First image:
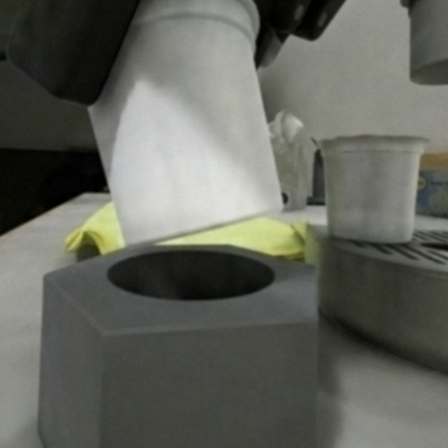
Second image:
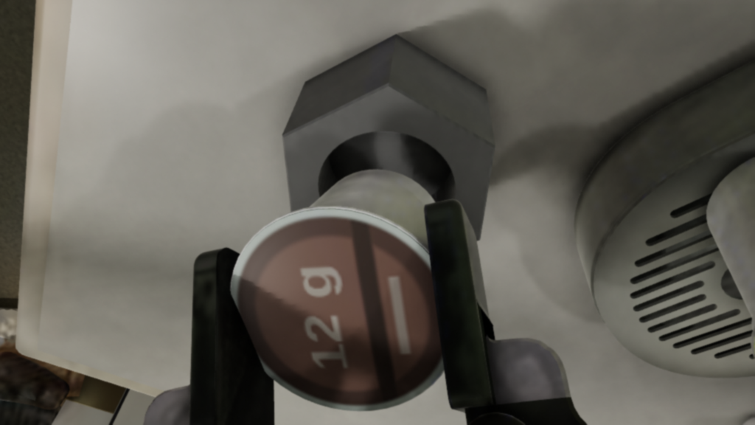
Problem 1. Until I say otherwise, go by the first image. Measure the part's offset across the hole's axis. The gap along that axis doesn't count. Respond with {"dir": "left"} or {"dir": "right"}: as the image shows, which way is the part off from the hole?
{"dir": "right"}

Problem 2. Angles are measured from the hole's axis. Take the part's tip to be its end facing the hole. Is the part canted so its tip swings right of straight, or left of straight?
Right

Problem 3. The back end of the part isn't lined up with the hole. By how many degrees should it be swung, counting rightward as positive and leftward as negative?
+15°

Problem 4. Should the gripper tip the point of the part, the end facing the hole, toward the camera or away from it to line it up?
Away from it

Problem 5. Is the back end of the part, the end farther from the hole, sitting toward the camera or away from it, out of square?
Away from it

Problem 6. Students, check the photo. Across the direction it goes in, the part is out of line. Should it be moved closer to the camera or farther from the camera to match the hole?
Farther

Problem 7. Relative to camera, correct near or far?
Far

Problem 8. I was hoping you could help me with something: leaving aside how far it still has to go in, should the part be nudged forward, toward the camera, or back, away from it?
back
